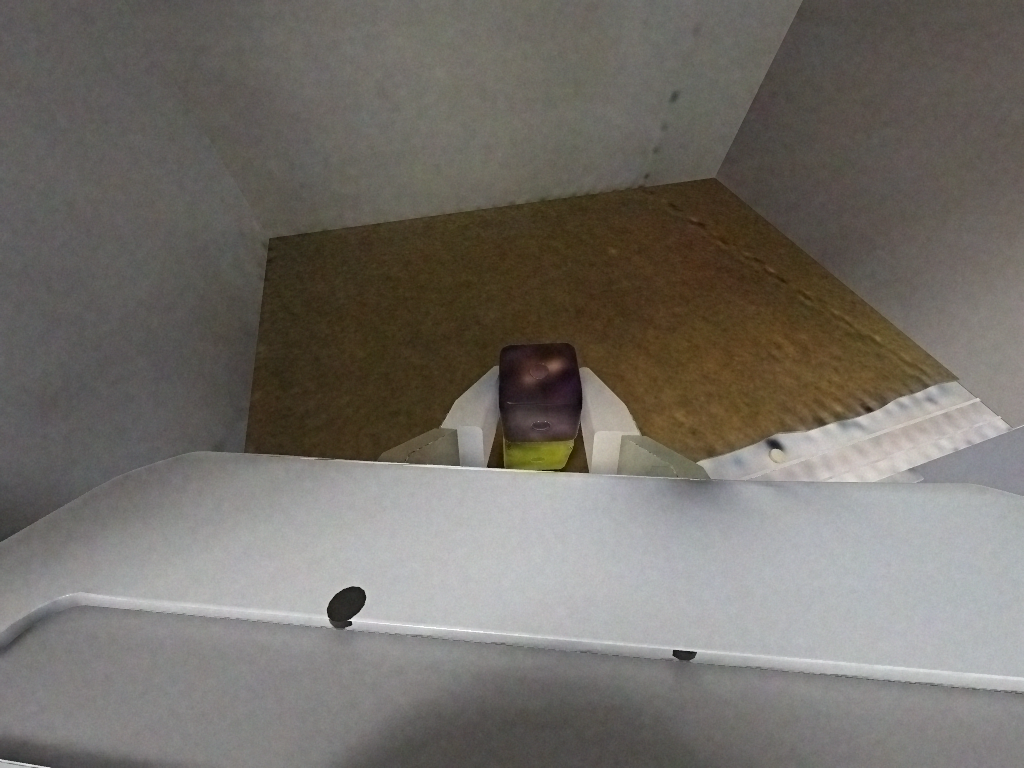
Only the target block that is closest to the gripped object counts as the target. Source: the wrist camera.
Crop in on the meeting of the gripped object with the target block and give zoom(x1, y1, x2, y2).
zoom(470, 340, 620, 490)
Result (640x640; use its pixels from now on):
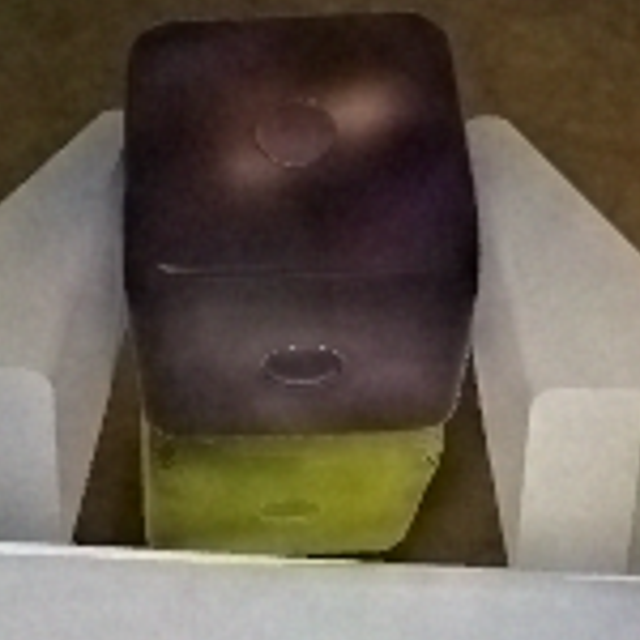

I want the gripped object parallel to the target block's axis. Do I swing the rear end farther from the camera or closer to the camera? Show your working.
If it were straight, the gripped object would be seen about 29° from end-on
It's seen about 32° from end-on
Its rear end leans 32 - 29 = 3° farther from the camera, so its lower end points closer to the camera
Answer: Closer

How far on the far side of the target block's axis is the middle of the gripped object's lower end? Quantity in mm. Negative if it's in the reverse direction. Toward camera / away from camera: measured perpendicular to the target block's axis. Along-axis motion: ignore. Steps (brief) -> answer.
Lower end at (290, 313), target block at (286, 323)
Gap along the axis ≈ 2.3 mm
Pushed straight on, it lands at (289, 322)
Its miss has a component of 1.0 px farther from the camera
Scale that way ≈ 7.18 px/mm
Offset = 1.0 / 7.18 = 0.1 mm
Answer: 0.1

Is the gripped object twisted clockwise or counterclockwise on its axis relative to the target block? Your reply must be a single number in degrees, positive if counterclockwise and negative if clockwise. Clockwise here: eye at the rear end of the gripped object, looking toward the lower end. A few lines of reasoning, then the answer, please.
Across its lower end, its midline runs from (148, 319) to (433, 308)
Matched to the target block, that would run from (148, 322) to (433, 304)
So it's rolled about 2° clockwise
Answer: -2

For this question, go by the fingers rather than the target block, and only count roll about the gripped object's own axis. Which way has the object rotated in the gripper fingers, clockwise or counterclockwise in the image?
Counterclockwise

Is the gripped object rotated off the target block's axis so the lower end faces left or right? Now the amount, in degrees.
4° right

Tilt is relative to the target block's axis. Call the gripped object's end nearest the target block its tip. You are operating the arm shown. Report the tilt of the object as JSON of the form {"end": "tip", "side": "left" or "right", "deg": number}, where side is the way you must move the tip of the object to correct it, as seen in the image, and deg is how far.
{"end": "tip", "side": "left", "deg": 4}

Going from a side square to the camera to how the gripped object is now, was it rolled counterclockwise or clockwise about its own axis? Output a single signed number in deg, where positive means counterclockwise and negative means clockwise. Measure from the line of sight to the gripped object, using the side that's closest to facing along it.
5
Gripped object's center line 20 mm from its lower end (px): (292, 218)
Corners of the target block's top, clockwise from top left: (145, 211), (404, 203), (441, 445), (154, 455)
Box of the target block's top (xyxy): [145, 203, 441, 455]
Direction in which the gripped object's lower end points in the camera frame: [0.05, 0.59, 0.80]
